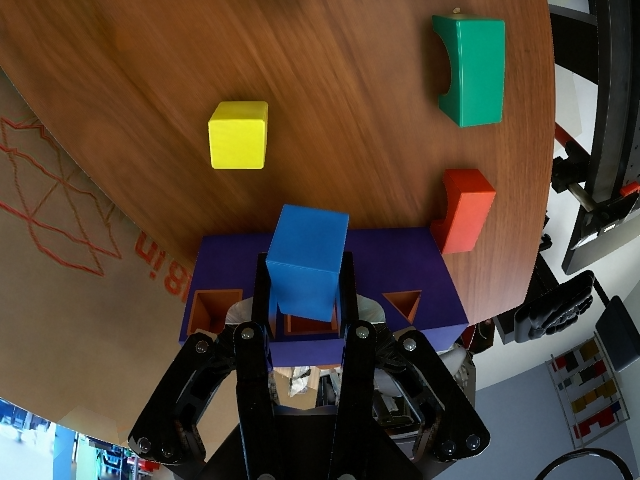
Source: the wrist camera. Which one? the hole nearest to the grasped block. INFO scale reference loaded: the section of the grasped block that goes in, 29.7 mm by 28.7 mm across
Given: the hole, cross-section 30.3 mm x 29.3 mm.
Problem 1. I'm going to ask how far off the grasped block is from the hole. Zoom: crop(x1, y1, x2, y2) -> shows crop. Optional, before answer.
crop(190, 170, 380, 360)
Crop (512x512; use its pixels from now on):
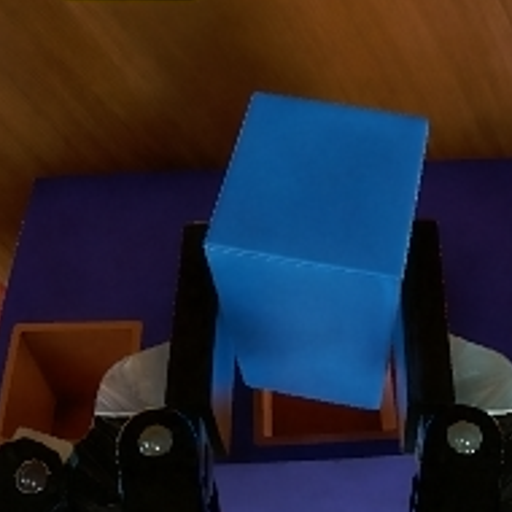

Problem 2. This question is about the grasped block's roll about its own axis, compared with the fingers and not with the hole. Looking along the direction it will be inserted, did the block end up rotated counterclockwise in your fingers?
No

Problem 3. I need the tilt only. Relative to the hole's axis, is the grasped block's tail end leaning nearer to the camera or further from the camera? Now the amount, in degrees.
Nearer, 12°

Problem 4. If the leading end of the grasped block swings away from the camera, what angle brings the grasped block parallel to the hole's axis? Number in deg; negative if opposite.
-12

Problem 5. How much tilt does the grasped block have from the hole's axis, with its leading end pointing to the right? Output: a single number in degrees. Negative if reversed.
0

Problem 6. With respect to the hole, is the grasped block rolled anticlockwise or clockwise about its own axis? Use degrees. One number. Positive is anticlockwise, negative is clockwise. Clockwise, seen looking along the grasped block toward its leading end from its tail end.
-15

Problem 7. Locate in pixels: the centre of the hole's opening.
[326, 375]

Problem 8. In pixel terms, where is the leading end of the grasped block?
[325, 335]

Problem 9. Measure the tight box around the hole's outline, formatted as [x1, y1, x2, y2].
[262, 318, 397, 436]

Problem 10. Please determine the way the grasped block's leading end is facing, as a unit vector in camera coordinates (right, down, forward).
[-0.01, 0.55, 0.84]

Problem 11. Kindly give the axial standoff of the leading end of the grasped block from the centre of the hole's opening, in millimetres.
15.5 mm

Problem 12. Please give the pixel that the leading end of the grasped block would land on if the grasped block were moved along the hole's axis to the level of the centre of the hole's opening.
[326, 373]
